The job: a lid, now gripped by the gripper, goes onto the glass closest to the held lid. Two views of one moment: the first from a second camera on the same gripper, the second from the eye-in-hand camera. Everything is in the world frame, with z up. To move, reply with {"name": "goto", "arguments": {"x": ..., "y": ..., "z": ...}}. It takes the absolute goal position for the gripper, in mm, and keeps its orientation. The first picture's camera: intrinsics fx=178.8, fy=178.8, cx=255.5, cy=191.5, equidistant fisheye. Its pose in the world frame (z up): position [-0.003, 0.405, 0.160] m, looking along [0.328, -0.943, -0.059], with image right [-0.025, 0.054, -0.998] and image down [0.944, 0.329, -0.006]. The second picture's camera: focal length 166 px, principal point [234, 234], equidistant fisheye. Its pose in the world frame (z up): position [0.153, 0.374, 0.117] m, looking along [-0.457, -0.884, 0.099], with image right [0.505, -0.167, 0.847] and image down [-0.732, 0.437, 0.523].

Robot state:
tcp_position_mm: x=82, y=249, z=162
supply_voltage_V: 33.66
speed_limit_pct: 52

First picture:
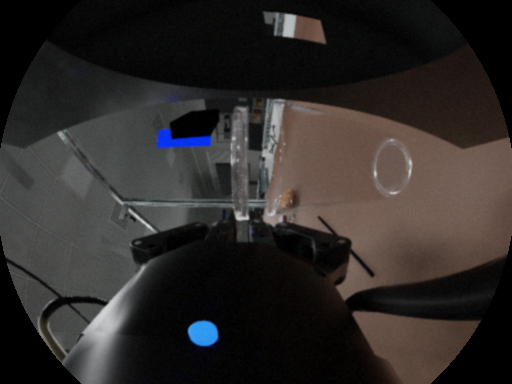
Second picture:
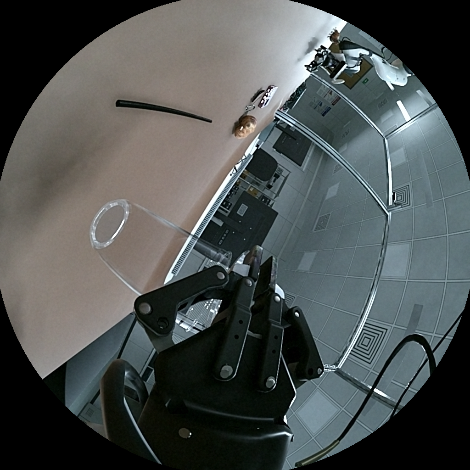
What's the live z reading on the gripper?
162

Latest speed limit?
52%

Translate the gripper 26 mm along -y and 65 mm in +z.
{"name": "goto", "arguments": {"x": 82, "y": 223, "z": 227}}
